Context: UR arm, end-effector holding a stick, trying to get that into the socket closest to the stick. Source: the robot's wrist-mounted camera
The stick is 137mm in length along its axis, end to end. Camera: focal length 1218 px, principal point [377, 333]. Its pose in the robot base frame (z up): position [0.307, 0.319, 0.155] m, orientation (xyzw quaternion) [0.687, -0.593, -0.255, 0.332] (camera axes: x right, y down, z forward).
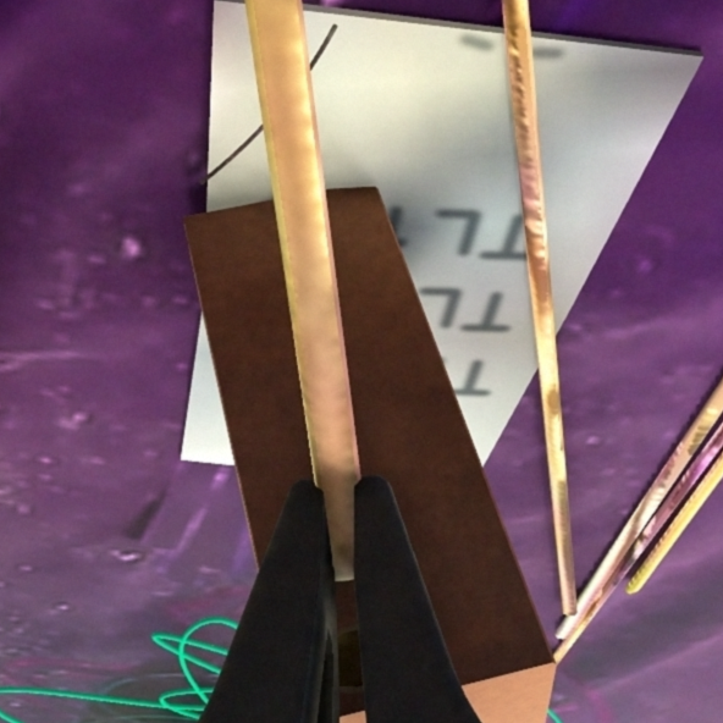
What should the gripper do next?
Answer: Swing the stick's tail end 3 degrees toward the camera, pivoting on its leading end. Shift the stick 2.2 mm toward the camera. Then guide it straight in.

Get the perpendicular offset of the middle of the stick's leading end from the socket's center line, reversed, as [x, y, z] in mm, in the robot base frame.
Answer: [0.0, 0.0, 2.2]

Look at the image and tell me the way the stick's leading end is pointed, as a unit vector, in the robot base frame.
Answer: [-0.97, -0.22, 0.05]
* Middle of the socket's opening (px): [357, 657]
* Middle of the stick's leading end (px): [350, 569]
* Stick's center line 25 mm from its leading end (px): [331, 432]
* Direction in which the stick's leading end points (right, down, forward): [0.06, 0.68, 0.73]
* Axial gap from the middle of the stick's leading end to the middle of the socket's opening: 17.9 mm
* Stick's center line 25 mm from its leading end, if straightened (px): [339, 442]
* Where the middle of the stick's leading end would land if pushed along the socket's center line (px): [356, 641]
